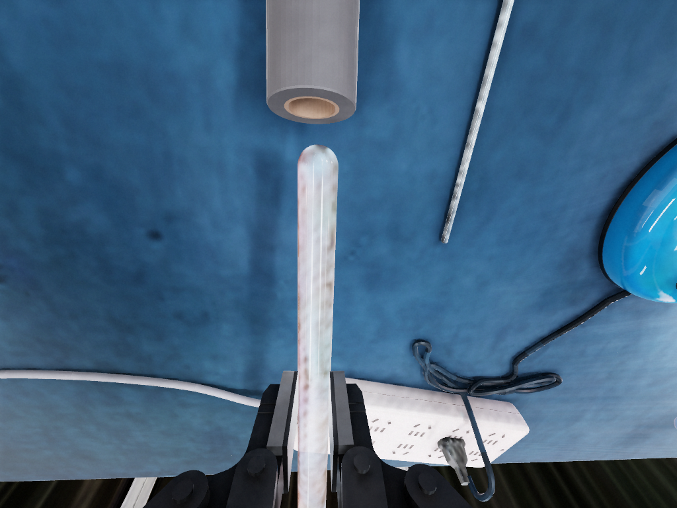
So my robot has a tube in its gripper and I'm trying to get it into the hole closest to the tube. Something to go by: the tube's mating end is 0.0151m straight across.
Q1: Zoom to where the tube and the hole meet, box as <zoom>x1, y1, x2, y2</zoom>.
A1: <zoom>120, 60, 410, 350</zoom>
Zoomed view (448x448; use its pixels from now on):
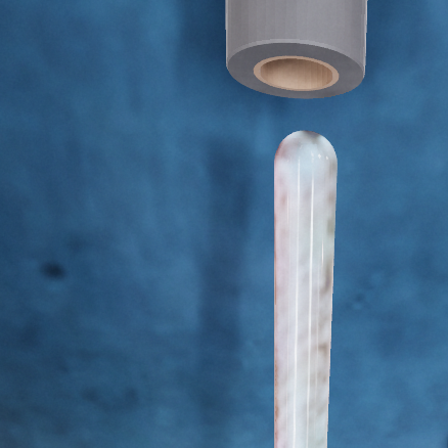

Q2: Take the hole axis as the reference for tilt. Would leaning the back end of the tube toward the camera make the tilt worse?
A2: No

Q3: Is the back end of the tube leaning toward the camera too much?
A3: No

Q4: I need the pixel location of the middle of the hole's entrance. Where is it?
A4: x=296, y=75

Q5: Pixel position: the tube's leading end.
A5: x=306, y=130

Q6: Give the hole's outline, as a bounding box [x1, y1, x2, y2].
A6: [259, 58, 333, 89]

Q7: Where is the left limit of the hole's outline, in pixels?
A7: x=259, y=72

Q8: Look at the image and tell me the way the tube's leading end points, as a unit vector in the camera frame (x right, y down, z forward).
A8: [0.04, -0.96, -0.26]

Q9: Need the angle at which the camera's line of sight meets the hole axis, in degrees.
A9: 69 degrees

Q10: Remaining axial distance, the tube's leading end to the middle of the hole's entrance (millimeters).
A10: 12.3 mm

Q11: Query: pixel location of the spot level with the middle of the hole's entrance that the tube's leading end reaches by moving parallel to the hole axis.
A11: x=307, y=75
